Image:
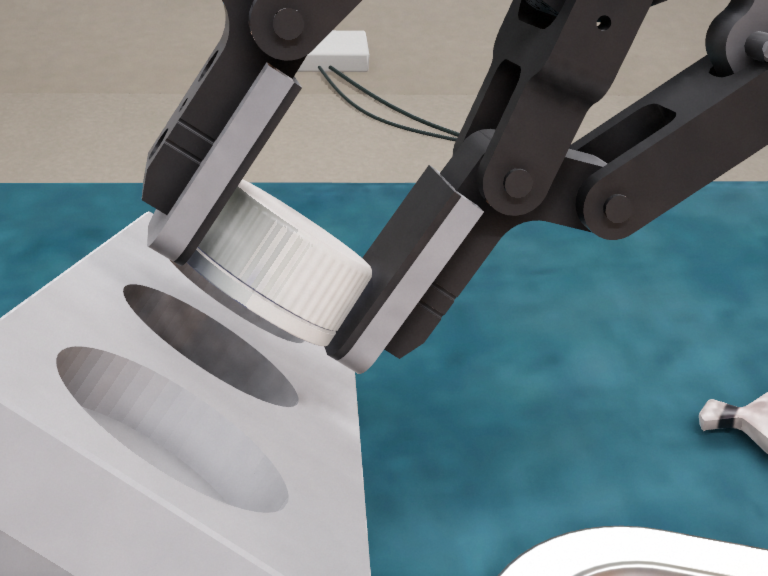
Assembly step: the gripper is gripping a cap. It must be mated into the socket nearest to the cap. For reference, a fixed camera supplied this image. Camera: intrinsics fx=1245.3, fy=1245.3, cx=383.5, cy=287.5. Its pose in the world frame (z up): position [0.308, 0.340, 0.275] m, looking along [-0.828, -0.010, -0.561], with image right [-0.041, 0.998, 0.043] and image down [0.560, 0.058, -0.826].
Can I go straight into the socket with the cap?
No. Move the cap 3.1 mm further from the camera. Then slide it straight in.

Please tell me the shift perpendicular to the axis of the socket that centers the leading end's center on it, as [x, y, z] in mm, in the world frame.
[-3.0, -1.0, -0.8]

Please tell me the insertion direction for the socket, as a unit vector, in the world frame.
[0.39, -0.52, -0.76]

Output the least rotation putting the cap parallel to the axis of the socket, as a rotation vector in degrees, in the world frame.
[0, 2, -1]

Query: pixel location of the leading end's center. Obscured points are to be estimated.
(252, 296)

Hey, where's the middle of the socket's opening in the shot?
(212, 344)

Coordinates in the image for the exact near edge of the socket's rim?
(197, 365)

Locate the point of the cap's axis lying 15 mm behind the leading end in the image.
(298, 227)

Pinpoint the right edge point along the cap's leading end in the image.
(327, 345)

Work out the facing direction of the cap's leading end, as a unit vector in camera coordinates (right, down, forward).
[-0.56, 0.83, 0.08]

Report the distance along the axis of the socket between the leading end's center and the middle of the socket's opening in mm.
12.3 mm

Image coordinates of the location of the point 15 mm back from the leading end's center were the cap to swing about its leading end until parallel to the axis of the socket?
(299, 228)

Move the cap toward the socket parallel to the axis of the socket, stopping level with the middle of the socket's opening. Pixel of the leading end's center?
(215, 350)
